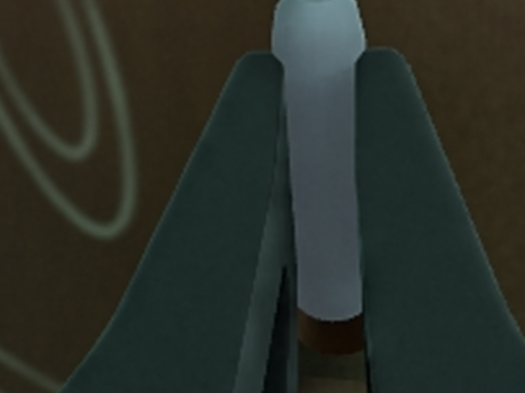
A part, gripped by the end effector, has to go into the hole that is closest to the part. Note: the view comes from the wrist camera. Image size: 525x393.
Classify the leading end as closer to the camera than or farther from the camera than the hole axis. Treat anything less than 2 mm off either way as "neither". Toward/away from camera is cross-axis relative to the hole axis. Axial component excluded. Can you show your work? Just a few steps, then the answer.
Leading end at (334, 297), hole at (338, 319)
Gap along the axis ≈ 2.4 mm
Pushed straight in, it lands at (335, 317)
Its miss has a component of 1.7 px farther from the camera
Scale that way ≈ 9.42 px/mm
Offset = 1.7 / 9.42 = 0.2 mm
Answer: neither

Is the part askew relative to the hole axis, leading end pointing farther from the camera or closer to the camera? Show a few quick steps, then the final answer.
If it were straight, the part would be seen about 43° from end-on
It's seen about 50° from end-on
Its back end leans 50 - 43 = 7° farther from the camera, so its leading end points closer to the camera
Answer: Closer
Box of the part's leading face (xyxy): [292, 270, 377, 325]
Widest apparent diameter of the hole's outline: 94 px
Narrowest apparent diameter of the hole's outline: 71 px
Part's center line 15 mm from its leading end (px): (324, 141)
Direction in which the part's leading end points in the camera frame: [0.08, 0.85, 0.53]
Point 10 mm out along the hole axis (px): (333, 230)
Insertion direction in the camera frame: [0.08, 0.77, 0.63]
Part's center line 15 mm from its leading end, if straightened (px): (325, 158)
